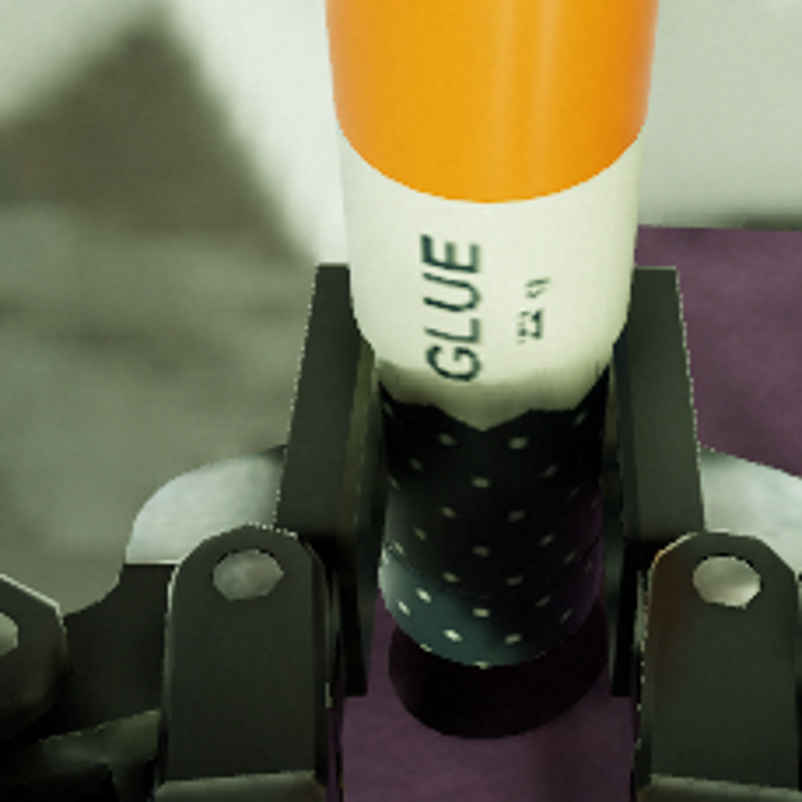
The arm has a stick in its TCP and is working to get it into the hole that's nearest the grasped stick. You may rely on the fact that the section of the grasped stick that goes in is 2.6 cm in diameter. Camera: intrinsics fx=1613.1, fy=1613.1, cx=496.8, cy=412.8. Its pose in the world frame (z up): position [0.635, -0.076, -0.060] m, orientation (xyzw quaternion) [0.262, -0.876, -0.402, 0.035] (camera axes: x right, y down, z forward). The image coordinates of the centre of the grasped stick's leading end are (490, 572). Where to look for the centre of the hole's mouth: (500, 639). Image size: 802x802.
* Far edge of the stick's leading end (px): (458, 486)
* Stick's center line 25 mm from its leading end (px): (487, 442)
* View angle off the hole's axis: 40°
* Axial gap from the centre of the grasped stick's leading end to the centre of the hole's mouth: 0.49 cm
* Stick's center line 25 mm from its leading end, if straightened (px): (431, 427)
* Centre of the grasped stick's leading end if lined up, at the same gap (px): (489, 614)
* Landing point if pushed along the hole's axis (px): (500, 597)
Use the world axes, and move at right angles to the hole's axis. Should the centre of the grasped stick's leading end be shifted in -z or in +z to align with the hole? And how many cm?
0.62 cm +z
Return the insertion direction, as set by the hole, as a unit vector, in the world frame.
[-0.70, 0.72, 0.00]
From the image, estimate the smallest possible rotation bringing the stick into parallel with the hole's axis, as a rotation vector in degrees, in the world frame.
[3, 3, 15]
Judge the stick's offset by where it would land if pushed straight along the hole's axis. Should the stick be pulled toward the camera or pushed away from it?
pulled
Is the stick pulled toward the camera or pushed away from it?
pushed
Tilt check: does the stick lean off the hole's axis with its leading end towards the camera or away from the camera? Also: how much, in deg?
11° away
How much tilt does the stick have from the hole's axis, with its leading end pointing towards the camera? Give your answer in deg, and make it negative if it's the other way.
-11
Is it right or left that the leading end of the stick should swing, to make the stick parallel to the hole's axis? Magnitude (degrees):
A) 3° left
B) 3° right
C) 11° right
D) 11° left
C
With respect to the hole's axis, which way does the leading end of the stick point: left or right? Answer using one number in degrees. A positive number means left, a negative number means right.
11
